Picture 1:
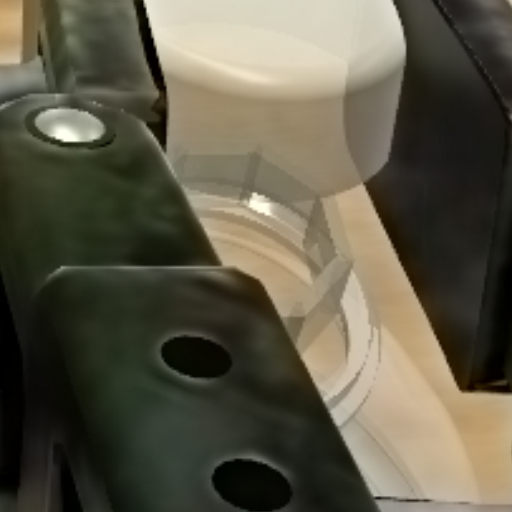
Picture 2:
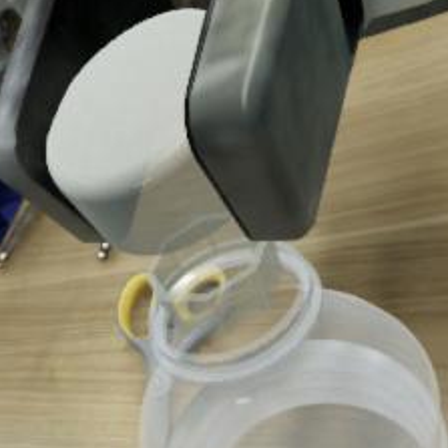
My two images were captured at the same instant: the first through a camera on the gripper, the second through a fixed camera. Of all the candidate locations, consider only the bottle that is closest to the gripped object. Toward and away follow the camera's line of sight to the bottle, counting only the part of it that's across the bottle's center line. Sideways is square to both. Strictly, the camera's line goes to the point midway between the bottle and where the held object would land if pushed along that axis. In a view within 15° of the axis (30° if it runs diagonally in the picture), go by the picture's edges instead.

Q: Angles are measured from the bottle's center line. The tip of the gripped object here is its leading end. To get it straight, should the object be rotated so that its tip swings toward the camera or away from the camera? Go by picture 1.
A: Away from the camera

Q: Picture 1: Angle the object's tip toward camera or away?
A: away

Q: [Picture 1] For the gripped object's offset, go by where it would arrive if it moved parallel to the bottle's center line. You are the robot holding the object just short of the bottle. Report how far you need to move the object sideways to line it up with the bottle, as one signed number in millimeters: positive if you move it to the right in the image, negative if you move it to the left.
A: +2.2 mm

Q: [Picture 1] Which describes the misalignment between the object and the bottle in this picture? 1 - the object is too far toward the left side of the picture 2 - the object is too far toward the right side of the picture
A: 1

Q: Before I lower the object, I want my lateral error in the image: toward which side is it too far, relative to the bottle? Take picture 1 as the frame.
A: The left.

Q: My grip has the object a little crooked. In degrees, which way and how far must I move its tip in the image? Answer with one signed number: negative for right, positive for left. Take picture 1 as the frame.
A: 5°
